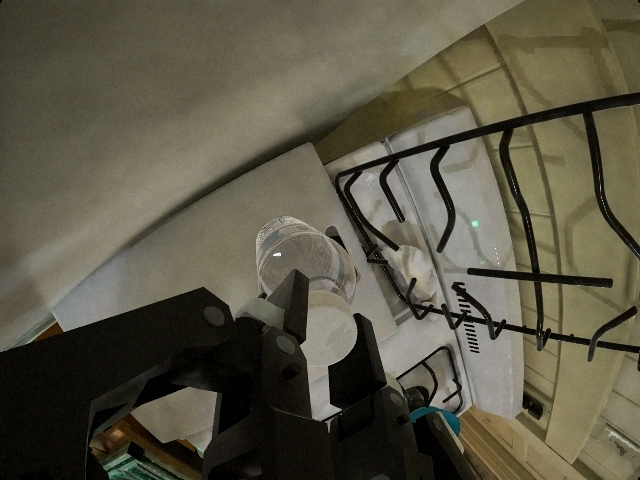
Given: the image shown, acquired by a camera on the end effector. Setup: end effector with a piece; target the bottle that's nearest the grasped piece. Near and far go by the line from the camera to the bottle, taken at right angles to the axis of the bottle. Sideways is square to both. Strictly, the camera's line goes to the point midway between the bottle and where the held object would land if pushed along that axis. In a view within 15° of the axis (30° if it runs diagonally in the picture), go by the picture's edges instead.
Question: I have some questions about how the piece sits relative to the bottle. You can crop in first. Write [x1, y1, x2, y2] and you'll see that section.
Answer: [220, 200, 400, 380]
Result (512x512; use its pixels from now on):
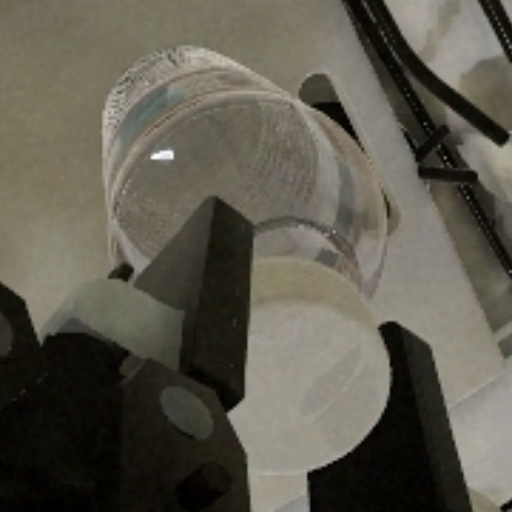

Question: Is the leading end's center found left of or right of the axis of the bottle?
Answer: Left

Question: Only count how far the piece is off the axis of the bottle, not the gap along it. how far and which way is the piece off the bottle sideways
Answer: 5.9 mm left

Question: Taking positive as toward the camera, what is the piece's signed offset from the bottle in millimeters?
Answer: +8.2 mm

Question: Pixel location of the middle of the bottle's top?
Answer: (286, 293)

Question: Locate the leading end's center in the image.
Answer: (275, 348)

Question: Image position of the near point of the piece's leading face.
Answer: (227, 266)

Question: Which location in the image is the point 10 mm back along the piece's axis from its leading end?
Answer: (283, 384)

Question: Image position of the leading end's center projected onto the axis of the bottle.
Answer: (335, 370)

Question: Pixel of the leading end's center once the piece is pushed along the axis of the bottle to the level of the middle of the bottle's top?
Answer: (236, 273)

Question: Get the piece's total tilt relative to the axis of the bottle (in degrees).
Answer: 6°
